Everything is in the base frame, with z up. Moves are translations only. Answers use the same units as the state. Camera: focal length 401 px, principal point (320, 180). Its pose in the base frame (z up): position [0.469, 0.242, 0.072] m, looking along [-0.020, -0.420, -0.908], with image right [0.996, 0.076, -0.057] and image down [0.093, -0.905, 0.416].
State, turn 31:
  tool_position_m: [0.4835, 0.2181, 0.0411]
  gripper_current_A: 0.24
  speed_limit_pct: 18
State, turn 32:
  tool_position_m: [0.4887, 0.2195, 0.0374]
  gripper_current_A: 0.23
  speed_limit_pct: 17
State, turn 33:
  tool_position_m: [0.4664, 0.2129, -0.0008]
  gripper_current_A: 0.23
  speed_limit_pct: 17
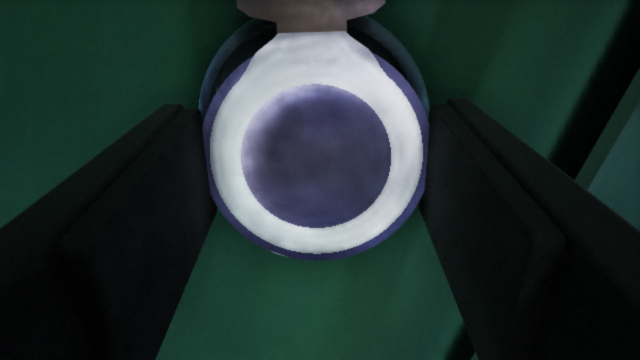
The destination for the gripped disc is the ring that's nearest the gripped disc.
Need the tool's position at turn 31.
[0.4835, 0.2181, 0.0411]
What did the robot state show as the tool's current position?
[0.4664, 0.2129, -0.0008]
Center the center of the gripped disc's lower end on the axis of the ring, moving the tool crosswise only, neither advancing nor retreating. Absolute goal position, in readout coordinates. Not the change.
[0.4655, 0.2084, -0.0008]
